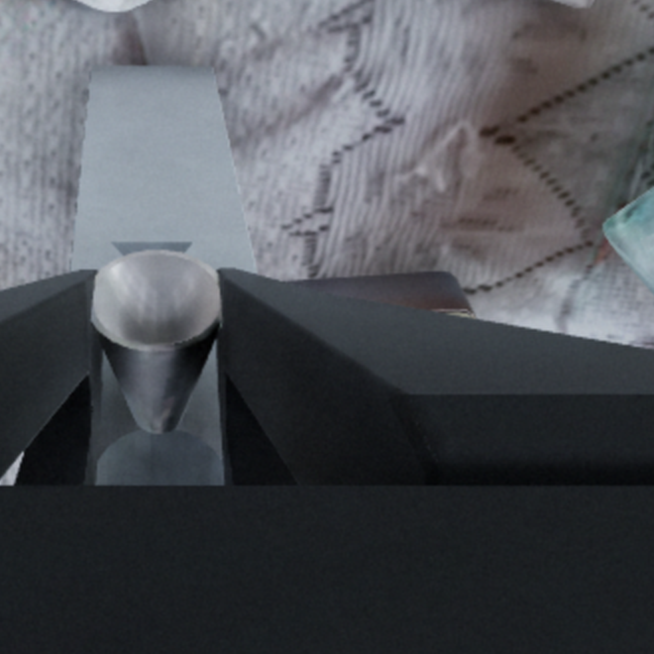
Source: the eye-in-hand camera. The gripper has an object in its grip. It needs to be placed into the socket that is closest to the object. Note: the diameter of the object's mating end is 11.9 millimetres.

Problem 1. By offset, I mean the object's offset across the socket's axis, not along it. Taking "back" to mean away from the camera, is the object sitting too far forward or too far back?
too far back
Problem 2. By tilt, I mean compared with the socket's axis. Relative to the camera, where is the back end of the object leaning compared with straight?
Toward the camera
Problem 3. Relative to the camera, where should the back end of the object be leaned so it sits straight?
Away from the camera
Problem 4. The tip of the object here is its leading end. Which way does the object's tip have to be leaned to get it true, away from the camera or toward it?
Toward
